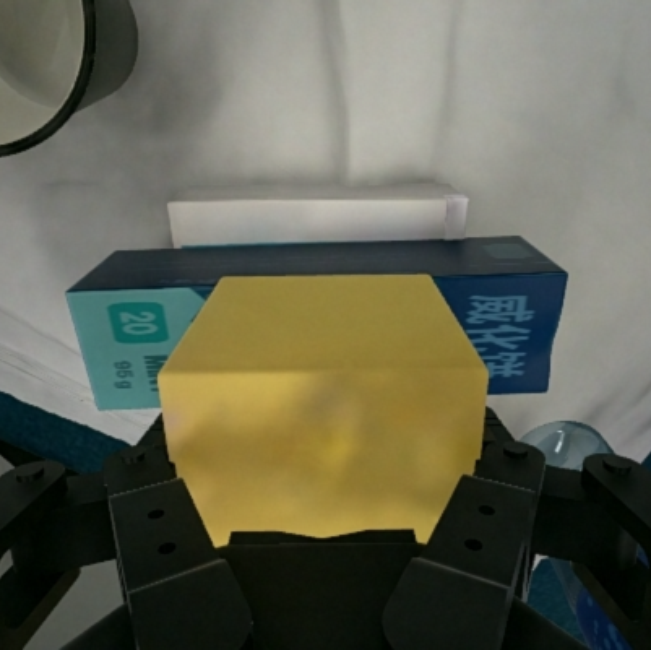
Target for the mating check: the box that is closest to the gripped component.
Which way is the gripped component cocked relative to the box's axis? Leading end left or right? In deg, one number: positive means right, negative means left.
1

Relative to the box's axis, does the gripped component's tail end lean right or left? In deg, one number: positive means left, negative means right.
1

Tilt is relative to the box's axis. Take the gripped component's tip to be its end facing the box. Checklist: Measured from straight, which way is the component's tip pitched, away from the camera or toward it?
The tip is pitched 4° away from the camera.

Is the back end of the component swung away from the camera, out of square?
No

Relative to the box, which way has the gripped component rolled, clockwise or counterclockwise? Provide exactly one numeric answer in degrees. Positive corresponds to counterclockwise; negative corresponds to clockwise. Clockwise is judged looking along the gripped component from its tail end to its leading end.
-1

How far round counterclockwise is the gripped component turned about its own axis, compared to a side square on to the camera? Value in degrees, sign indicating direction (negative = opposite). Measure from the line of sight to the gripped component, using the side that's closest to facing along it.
1

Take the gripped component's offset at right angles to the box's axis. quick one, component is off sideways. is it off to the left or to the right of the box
to the right
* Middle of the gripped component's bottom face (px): (326, 368)
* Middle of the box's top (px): (320, 346)
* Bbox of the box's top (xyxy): [62, 272, 570, 412]
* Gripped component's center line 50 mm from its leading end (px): (326, 451)
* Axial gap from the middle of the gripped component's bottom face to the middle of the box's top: 17.9 mm
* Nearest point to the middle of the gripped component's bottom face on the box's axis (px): (320, 369)
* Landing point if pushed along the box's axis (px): (326, 345)
